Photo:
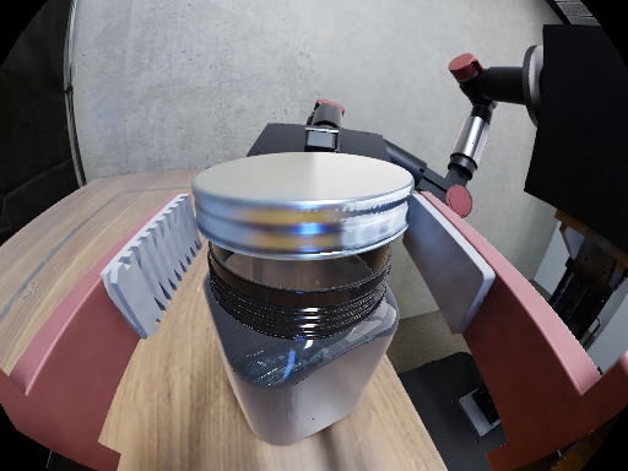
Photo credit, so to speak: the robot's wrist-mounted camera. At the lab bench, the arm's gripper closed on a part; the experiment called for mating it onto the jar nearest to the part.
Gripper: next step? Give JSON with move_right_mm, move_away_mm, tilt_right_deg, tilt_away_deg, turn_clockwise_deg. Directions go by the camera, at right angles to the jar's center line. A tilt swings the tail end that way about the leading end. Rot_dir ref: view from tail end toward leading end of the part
{"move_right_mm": -0.2, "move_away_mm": 0.2, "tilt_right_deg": 5, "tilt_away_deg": 0, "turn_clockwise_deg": 0}
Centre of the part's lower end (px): (303, 205)
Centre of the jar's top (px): (301, 231)
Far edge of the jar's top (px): (303, 201)
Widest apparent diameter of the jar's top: 184 px
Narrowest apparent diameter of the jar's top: 91 px
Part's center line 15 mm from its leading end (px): (303, 168)
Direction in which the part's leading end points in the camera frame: [0.00, 0.89, 0.46]
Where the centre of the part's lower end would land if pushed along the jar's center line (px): (301, 232)
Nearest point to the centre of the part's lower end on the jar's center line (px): (302, 205)
